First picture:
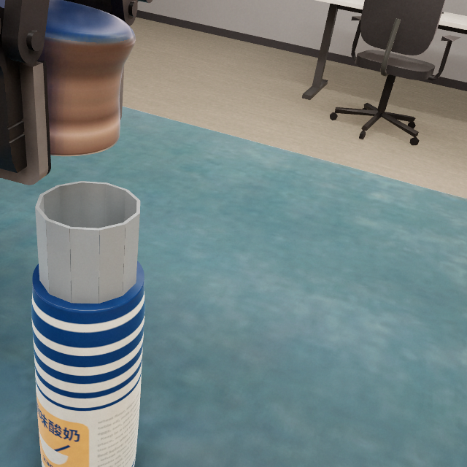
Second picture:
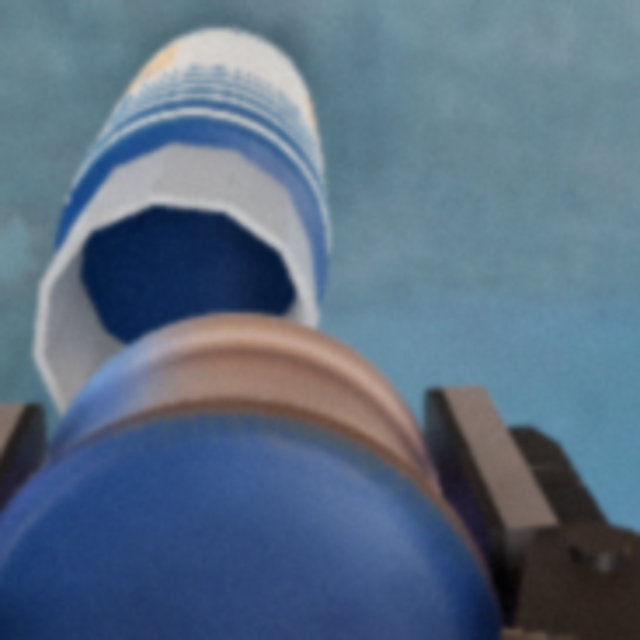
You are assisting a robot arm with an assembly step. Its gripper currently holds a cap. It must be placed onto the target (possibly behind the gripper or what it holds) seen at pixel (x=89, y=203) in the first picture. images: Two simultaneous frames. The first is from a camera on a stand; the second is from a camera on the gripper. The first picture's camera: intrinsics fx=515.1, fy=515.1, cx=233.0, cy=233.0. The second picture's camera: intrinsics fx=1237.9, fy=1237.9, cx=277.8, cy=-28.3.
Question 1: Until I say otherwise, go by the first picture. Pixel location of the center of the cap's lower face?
(51, 126)
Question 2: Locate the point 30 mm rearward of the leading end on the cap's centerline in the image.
(55, 39)
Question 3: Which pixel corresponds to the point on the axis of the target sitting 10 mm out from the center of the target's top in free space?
(89, 181)
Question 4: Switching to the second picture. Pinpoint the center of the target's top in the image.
(176, 334)
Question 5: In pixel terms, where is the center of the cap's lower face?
(238, 516)
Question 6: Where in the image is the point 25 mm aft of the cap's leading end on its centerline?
(231, 627)
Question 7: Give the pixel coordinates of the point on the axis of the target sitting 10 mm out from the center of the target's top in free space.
(170, 361)
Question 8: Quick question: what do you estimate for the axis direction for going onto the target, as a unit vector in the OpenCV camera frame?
[-0.01, -0.07, 1.00]
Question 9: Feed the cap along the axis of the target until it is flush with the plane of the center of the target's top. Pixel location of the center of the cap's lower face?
(244, 399)
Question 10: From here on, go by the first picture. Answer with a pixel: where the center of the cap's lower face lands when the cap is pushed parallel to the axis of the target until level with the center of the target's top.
(55, 208)
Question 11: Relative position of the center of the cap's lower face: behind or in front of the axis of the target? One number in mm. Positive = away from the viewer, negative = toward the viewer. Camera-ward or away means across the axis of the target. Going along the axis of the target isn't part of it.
-3
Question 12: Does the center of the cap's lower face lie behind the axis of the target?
No
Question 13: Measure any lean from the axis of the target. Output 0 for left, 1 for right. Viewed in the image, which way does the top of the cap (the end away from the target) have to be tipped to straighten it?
0
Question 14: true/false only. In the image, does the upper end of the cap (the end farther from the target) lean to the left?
false
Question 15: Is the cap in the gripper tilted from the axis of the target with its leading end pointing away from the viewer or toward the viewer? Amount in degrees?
Away, 2 deg
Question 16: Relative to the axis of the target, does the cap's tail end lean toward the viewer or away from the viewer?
Toward
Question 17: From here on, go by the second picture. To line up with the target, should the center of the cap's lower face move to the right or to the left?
Left
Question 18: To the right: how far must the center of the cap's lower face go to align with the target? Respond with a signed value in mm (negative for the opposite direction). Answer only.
-11
